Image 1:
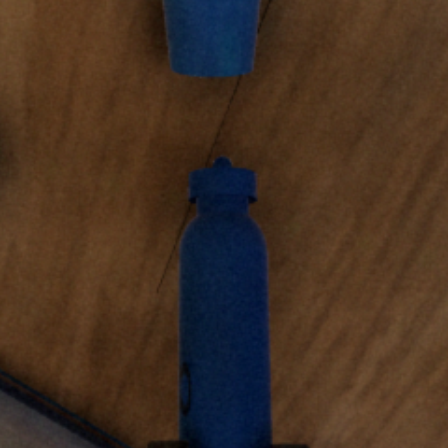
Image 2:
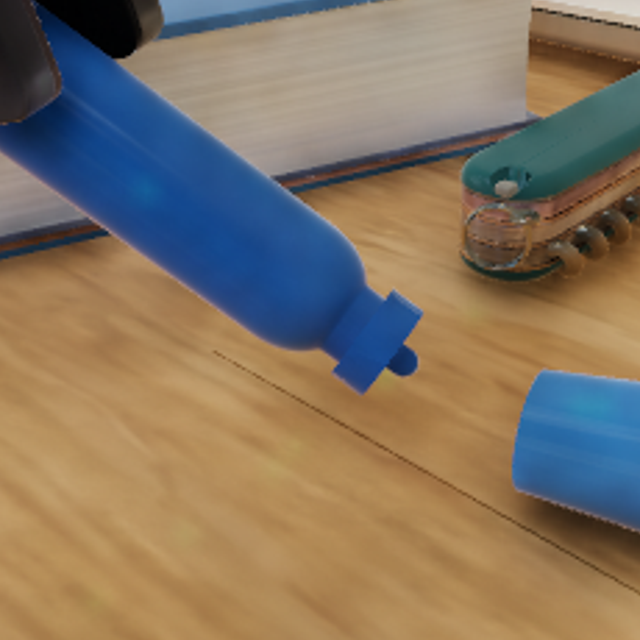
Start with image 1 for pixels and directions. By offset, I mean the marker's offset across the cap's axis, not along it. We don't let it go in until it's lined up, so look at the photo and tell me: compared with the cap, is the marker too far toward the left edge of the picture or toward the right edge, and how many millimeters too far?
Toward the right edge, 2 mm

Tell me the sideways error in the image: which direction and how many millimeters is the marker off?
Right, 2 mm

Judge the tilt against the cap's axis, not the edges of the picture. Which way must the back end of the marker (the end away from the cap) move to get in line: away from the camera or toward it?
Away from the camera

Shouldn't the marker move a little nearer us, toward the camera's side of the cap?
No

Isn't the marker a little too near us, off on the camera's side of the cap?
Yes
